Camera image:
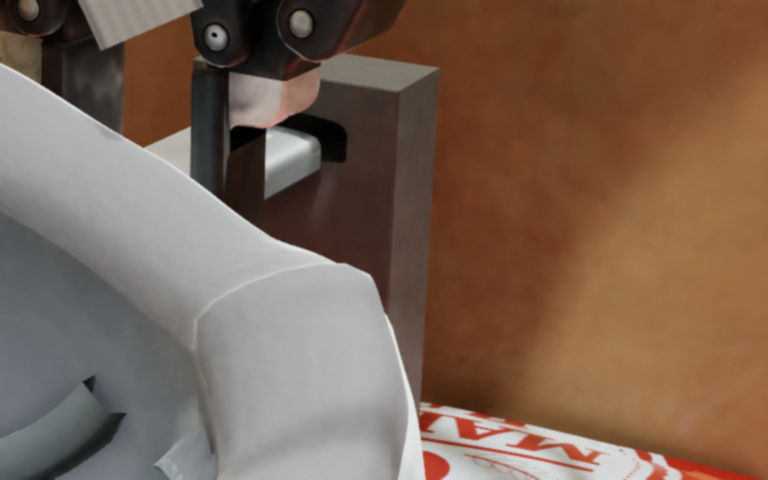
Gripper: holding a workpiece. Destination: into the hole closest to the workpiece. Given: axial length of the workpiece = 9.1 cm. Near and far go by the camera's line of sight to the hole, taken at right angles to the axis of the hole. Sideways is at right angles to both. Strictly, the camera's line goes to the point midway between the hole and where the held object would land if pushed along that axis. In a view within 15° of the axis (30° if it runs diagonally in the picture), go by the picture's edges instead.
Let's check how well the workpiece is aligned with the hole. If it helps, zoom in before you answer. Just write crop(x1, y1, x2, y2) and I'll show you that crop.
crop(120, 20, 370, 270)
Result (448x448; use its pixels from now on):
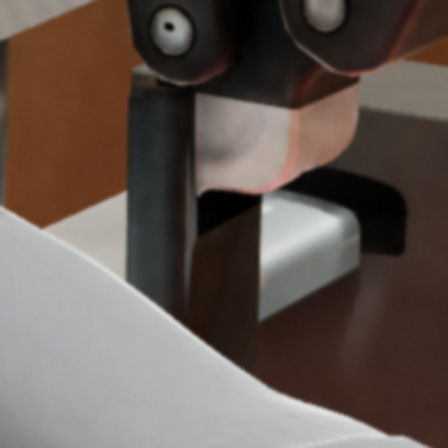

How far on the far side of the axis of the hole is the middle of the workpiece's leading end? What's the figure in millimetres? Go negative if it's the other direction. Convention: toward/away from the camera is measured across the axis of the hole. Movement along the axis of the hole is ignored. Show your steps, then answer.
Leading end at (253, 220), hole at (292, 202)
Gap along the axis ≈ 1.7 mm
Pushed straight in, it lands at (259, 217)
Its miss has a component of 36.3 px to the far side
Scale that way ≈ 6.73 px/mm
Offset = 36.3 / 6.73 = 5.4 mm
Answer: 5.4

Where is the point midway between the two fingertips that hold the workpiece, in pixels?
(64, 358)

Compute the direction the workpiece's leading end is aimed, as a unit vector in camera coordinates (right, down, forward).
[0.40, -0.28, 0.87]

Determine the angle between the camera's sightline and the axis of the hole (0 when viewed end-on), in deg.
30
